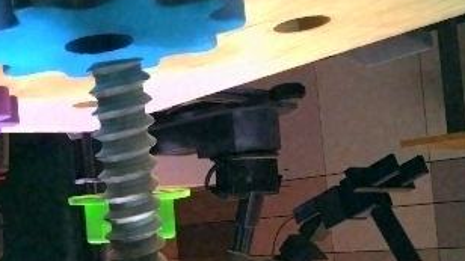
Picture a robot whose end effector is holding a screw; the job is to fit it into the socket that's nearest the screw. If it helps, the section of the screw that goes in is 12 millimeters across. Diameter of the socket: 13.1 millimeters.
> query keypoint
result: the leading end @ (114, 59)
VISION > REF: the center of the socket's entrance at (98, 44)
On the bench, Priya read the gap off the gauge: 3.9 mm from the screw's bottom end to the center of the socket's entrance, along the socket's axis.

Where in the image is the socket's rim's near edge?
(97, 34)

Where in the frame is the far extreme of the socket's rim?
(100, 53)

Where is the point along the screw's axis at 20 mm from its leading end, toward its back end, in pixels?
(124, 166)

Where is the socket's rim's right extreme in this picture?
(134, 40)

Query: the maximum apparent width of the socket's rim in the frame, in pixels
70

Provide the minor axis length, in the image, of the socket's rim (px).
19

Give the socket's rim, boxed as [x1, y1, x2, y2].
[64, 34, 134, 54]

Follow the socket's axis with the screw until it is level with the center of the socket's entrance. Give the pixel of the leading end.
(112, 39)

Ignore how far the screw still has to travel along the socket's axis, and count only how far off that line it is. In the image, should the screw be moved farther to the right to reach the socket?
No

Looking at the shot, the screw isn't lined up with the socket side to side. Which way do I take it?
Left

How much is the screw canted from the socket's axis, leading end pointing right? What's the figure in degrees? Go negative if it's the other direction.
0

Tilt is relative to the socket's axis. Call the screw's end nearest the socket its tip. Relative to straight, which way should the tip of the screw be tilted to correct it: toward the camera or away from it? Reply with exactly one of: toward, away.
away

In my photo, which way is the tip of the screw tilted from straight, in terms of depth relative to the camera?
Toward the camera

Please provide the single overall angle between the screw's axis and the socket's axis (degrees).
14
